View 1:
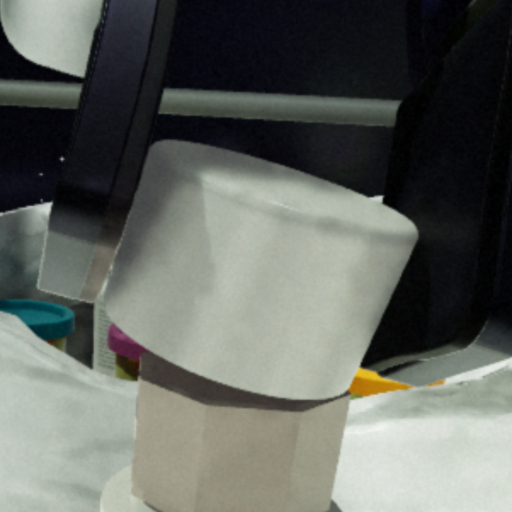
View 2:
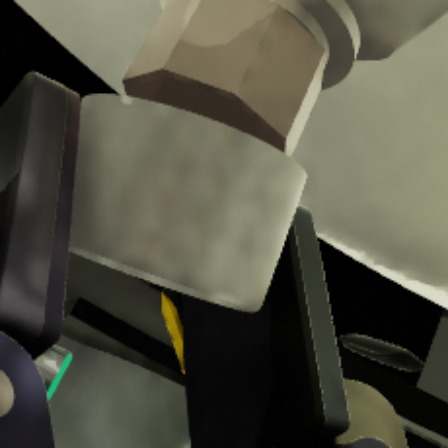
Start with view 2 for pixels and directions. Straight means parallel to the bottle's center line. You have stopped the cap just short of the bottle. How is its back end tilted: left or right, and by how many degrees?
Right, 7.5°
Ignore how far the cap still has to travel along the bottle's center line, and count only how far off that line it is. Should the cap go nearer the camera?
No
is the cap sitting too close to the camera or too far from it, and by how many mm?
too close to the camera, 2.8 mm
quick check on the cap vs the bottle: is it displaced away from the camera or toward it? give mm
toward the camera, 2.8 mm
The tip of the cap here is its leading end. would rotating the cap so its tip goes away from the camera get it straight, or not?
yes
